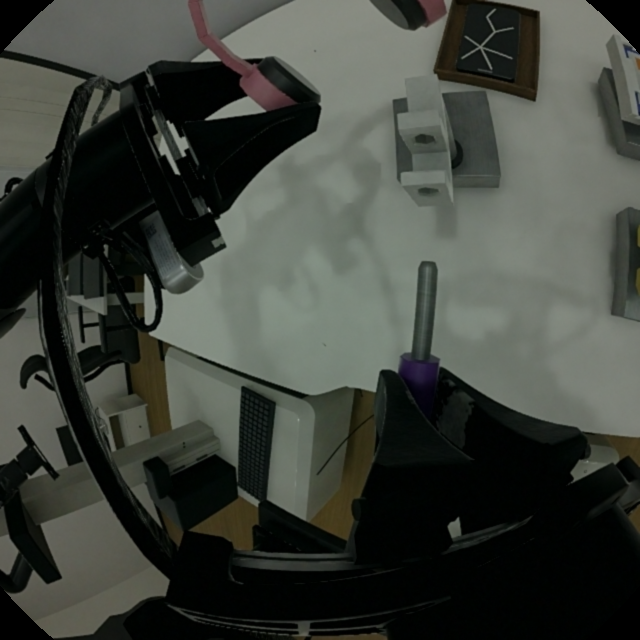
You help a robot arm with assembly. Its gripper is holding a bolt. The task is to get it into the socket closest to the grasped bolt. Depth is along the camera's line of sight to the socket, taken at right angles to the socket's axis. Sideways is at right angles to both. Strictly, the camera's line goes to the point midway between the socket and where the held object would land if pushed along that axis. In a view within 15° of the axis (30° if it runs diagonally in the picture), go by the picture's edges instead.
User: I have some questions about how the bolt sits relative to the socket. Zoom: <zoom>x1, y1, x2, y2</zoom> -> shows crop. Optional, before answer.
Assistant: <zoom>330, 150, 560, 380</zoom>
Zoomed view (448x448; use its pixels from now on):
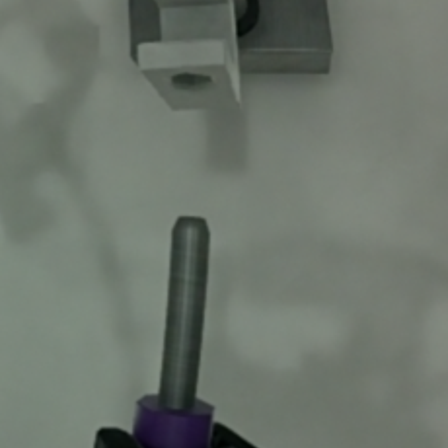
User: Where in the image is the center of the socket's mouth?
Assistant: (190, 82)
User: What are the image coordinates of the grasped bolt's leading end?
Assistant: (191, 217)
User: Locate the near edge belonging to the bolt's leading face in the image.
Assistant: (191, 215)
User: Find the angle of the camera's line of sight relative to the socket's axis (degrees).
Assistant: 71
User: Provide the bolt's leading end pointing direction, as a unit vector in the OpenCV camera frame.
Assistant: [0.04, -0.99, -0.16]
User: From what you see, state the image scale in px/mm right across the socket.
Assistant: 4.6
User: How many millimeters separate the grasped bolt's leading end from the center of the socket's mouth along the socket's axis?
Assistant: 29.9 mm
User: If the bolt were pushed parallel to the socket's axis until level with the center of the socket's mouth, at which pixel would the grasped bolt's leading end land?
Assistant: (189, 73)
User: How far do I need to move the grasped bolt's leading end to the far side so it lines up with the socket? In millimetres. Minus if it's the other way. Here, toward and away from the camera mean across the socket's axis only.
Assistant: 5.5
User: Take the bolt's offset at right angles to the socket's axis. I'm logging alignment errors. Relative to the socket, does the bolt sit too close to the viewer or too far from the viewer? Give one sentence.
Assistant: It sits too close to the viewer.
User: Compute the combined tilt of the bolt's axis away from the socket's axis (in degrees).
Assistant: 2
